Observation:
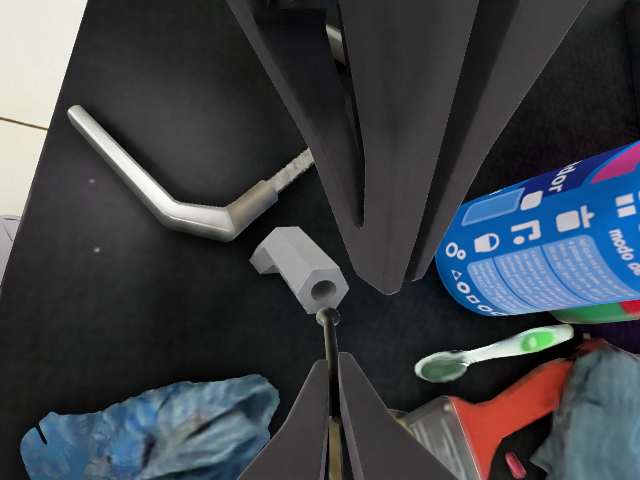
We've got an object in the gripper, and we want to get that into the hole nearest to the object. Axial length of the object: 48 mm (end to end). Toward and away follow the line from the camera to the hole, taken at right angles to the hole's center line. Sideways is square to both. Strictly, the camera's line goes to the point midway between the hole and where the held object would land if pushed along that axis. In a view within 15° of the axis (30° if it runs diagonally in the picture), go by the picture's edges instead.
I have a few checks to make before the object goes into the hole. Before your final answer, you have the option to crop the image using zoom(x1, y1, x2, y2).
zoom(300, 230, 430, 360)
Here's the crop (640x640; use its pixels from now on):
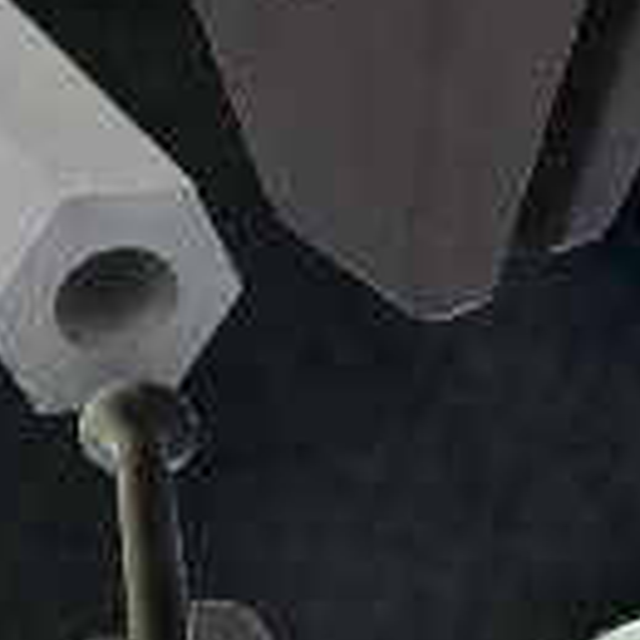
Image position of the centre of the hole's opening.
(117, 301)
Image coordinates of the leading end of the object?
(138, 422)
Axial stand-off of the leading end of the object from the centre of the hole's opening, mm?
2.8 mm
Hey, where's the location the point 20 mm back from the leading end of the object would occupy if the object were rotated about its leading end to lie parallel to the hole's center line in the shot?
(264, 587)
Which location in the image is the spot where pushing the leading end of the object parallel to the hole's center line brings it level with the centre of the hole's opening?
(123, 402)
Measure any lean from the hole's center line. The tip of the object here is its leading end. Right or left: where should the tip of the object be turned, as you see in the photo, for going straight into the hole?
left
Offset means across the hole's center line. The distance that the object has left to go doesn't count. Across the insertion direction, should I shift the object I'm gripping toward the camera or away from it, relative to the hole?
I should shift it toward the camera.
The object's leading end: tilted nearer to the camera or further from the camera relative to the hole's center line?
Further
